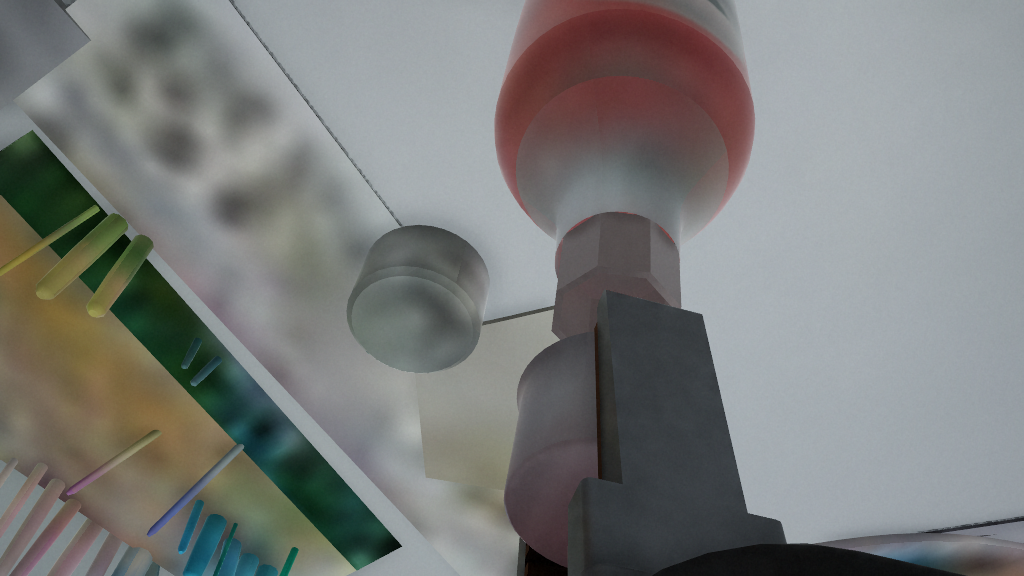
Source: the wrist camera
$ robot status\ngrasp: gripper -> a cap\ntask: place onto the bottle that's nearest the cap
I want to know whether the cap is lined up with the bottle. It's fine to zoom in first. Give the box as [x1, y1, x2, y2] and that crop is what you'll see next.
[430, 170, 790, 530]
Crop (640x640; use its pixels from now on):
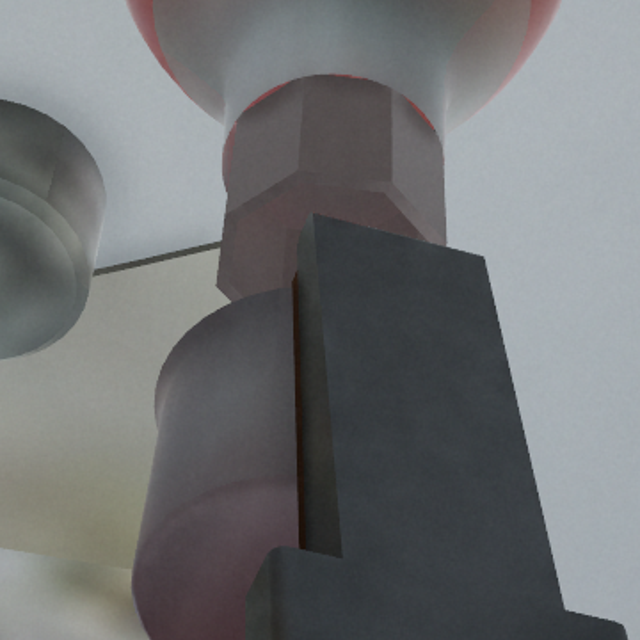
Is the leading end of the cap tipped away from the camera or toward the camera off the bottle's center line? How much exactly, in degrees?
0°
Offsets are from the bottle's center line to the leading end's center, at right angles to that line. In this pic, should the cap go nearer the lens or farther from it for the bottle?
Farther
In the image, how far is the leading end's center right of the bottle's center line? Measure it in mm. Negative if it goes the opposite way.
0
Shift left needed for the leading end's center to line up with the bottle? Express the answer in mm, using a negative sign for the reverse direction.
0
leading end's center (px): (326, 420)
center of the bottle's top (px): (328, 265)
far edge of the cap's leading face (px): (320, 539)
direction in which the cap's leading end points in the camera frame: [0.14, -0.59, 0.79]
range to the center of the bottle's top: 17.3 cm
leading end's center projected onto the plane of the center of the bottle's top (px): (333, 252)
